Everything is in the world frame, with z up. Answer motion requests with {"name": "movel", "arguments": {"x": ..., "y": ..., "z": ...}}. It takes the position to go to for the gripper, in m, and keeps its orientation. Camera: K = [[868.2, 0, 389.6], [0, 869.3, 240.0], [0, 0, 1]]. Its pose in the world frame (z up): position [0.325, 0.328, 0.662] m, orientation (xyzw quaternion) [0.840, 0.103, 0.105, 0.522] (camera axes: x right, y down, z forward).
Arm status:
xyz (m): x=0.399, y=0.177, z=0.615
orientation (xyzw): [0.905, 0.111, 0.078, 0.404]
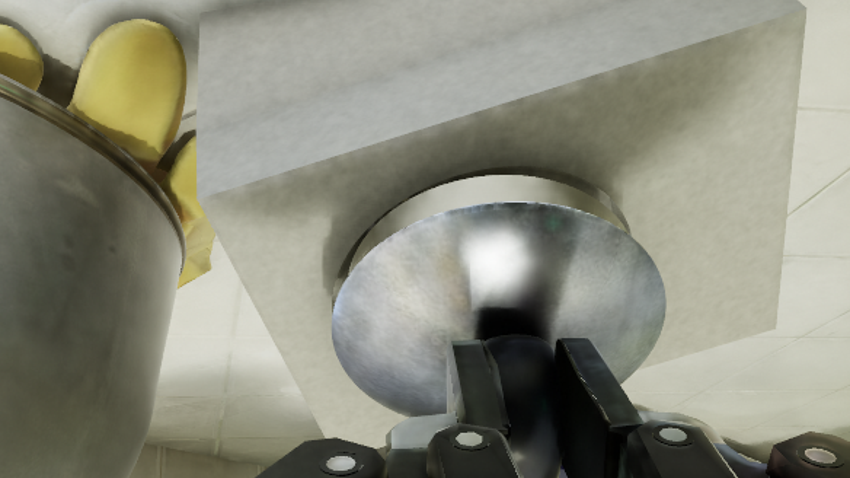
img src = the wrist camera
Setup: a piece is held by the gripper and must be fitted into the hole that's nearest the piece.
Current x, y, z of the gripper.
x=0.399, y=0.177, z=0.615
